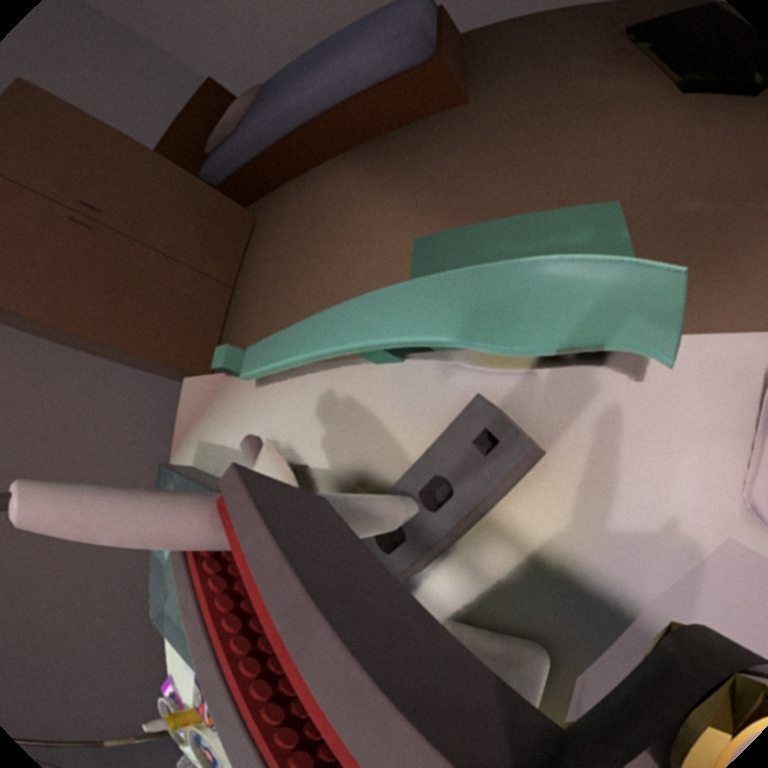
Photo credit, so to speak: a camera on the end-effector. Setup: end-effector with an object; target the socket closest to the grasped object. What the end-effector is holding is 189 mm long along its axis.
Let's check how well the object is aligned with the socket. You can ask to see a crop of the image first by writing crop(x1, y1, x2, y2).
crop(310, 420, 480, 590)
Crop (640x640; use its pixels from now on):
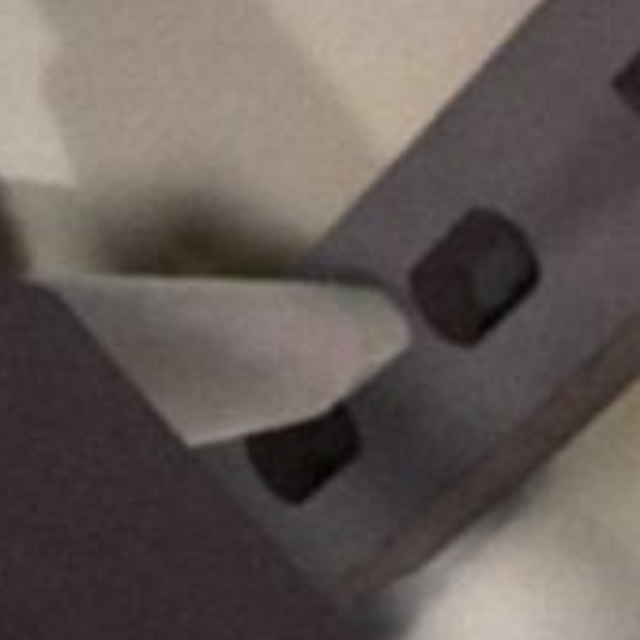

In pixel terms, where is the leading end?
(374, 342)

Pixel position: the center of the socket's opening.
(472, 277)

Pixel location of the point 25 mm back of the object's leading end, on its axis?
(287, 353)

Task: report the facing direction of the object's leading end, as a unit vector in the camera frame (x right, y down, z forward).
[0.40, 0.29, 0.87]

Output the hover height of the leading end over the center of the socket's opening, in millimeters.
12.5 mm

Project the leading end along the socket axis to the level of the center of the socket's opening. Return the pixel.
(425, 335)

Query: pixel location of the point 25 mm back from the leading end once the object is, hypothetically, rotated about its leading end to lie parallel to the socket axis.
(248, 356)

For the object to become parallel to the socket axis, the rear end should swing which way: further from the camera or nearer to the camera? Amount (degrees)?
further, 9.9 degrees

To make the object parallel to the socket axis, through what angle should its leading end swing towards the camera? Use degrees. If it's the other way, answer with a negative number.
9.9

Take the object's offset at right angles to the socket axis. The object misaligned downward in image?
Yes

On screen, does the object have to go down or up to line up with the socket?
Up

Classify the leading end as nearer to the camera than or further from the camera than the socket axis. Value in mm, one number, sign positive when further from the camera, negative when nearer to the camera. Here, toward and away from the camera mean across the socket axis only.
6.9

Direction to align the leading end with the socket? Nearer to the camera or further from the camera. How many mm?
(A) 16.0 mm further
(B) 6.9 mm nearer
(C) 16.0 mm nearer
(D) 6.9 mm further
B
